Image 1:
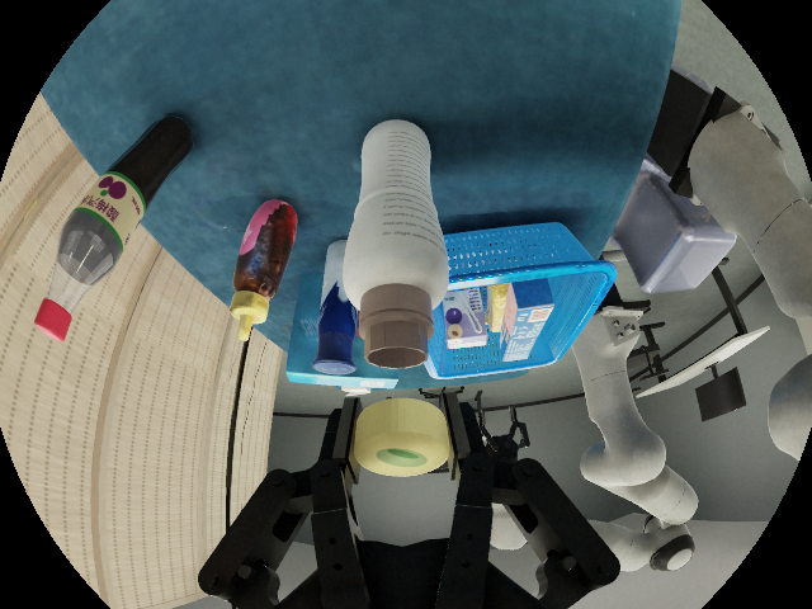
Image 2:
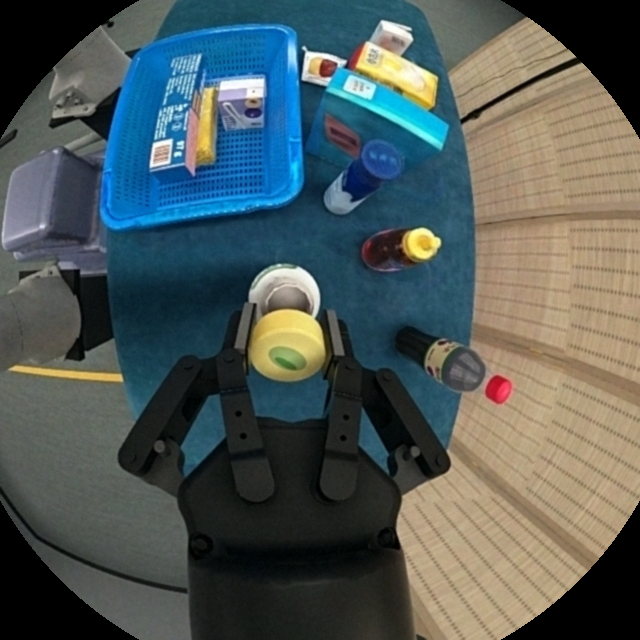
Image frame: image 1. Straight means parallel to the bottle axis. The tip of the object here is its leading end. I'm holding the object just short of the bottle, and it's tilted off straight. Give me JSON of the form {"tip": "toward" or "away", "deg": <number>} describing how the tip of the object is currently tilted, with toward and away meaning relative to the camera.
{"tip": "away", "deg": 27}

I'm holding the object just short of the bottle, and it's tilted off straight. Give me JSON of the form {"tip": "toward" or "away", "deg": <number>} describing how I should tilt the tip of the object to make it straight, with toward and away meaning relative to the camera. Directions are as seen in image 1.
{"tip": "toward", "deg": 27}

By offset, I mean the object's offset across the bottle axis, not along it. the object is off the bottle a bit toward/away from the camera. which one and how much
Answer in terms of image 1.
toward, 11.8 mm

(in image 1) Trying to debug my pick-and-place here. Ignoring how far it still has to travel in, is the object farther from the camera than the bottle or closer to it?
Closer

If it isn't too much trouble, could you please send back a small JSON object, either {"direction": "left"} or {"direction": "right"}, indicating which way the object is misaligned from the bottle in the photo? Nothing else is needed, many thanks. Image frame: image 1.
{"direction": "right"}

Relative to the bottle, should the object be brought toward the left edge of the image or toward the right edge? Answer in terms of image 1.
It should be brought toward the left edge.
